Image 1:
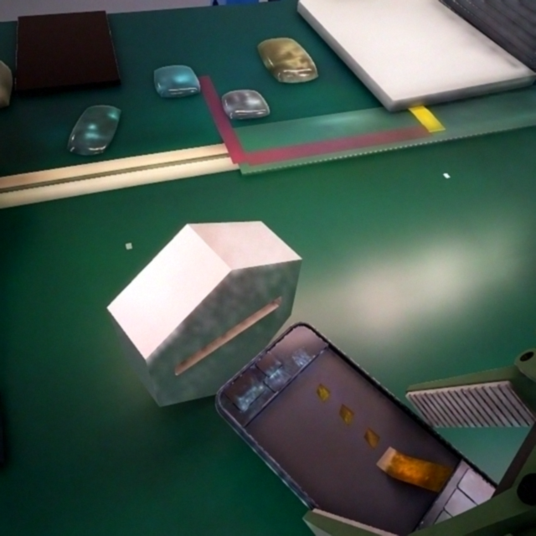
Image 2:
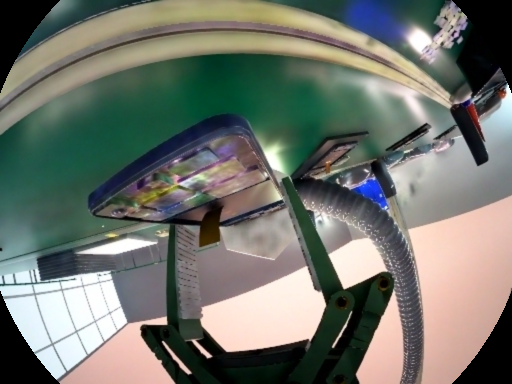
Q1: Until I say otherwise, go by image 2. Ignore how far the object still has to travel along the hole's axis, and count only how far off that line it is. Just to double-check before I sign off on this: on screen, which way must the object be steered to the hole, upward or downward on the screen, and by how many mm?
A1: Upward, 2.7 mm
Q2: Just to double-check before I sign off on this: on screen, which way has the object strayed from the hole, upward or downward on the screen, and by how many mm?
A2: Downward, 2.7 mm
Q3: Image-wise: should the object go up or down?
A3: Up
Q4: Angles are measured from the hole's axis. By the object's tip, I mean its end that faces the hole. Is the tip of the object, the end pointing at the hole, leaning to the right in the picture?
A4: Yes
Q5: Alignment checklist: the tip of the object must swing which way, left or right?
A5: left
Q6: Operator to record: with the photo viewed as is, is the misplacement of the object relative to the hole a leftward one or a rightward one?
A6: Leftward
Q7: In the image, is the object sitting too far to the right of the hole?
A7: No
